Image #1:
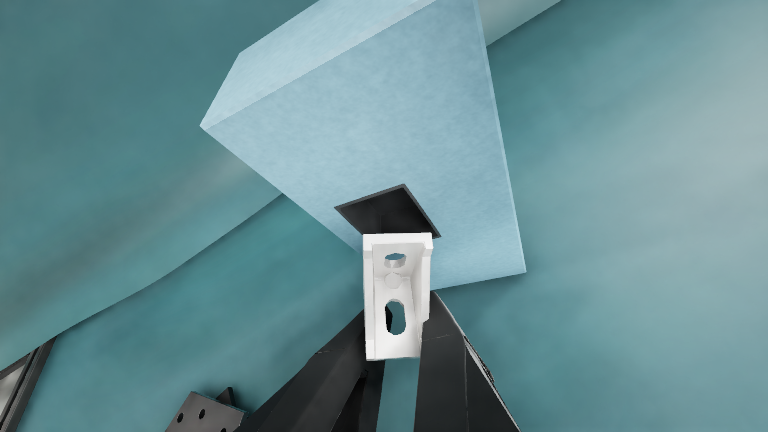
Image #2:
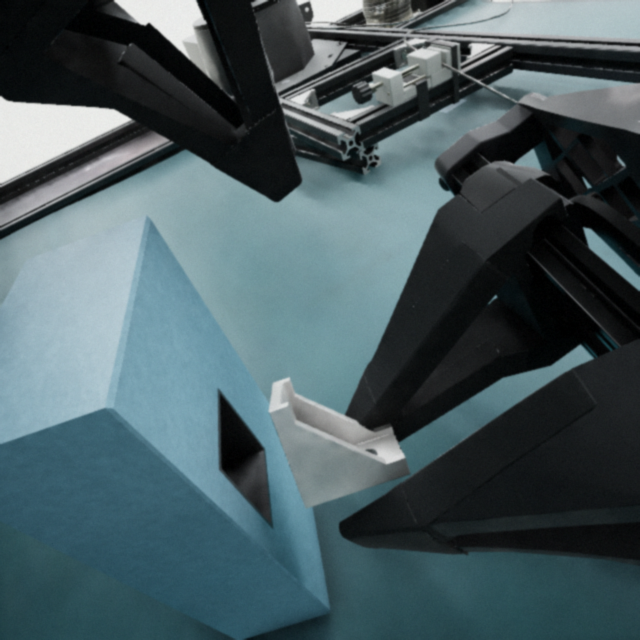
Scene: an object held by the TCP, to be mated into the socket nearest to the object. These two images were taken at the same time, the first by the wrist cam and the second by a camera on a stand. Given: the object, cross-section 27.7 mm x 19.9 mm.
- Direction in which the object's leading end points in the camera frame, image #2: [-0.95, 0.31, 0.03]
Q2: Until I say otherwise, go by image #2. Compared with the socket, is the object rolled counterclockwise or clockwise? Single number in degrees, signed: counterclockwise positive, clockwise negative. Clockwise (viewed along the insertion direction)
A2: -28
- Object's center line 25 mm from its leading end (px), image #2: (378, 413)
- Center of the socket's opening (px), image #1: (391, 223)
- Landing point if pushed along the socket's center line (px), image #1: (392, 222)
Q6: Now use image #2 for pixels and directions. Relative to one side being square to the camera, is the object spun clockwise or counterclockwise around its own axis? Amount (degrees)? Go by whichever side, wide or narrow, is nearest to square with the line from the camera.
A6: Counterclockwise, 27°
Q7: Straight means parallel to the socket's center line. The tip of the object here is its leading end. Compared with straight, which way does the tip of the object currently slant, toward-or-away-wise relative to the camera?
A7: Toward the camera
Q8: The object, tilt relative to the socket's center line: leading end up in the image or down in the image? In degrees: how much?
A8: Up, 1°
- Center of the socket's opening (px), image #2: (245, 458)
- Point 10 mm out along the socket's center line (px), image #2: (281, 446)
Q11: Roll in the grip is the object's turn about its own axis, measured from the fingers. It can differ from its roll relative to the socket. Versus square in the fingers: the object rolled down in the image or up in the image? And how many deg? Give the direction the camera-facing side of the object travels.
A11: Up, 29°
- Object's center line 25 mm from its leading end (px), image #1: (400, 341)
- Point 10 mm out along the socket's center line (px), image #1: (392, 249)
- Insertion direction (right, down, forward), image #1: [-0.02, -0.82, 0.57]
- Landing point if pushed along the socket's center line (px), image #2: (245, 456)
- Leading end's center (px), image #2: (288, 442)
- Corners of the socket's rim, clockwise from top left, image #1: (336, 209), (405, 186), (438, 235), (381, 250)
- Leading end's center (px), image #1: (393, 255)
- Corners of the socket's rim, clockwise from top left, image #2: (219, 390), (263, 449), (271, 523), (221, 471)
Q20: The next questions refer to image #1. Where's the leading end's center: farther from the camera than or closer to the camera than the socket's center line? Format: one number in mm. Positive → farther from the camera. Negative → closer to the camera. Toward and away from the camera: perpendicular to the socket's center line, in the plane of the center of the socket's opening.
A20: -0.5
